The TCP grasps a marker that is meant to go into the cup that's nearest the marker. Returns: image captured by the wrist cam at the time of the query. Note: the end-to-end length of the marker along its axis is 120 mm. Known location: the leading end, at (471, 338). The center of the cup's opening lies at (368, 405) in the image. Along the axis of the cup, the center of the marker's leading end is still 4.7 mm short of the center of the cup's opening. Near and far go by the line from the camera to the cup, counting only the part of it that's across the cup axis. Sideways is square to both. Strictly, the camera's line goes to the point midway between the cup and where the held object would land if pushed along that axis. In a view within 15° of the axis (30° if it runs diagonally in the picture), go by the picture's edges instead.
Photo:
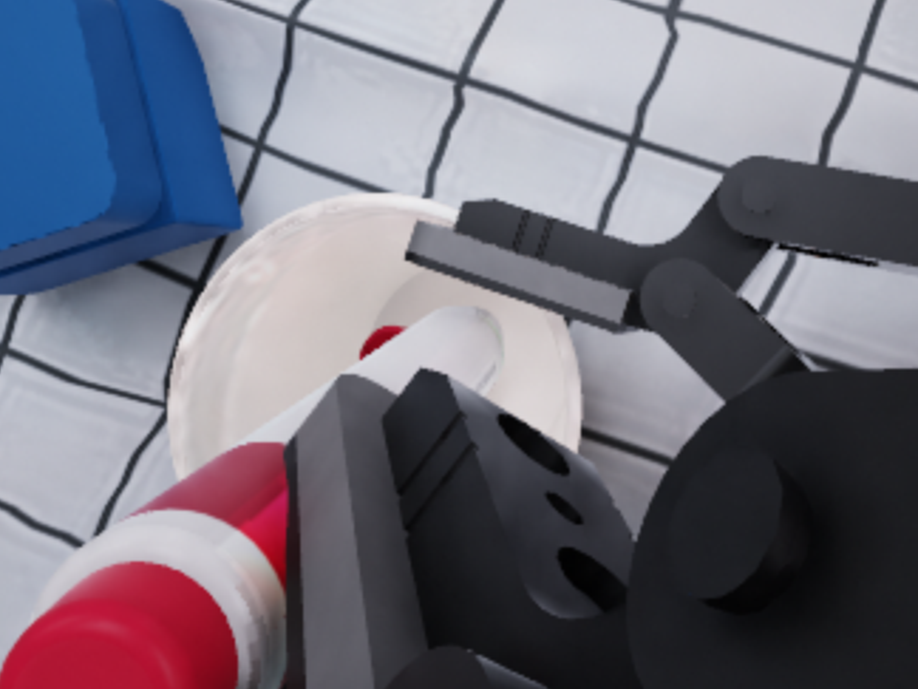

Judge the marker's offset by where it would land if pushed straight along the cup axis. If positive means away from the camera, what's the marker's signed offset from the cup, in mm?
-22.4 mm
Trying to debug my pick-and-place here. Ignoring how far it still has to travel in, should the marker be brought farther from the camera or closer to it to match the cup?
Farther
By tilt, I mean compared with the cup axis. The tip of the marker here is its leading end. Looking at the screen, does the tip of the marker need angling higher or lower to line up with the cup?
Lower
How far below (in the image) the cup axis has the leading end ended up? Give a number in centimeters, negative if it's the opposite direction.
-0.40
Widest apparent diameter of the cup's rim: 407 px
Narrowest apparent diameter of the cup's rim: 383 px
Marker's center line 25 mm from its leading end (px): (442, 367)
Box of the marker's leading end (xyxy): [439, 305, 504, 371]
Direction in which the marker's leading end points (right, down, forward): [0.06, 0.03, 1.00]
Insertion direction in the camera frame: [0.10, 0.12, 0.99]
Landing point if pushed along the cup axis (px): (477, 337)
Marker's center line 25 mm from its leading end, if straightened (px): (437, 350)
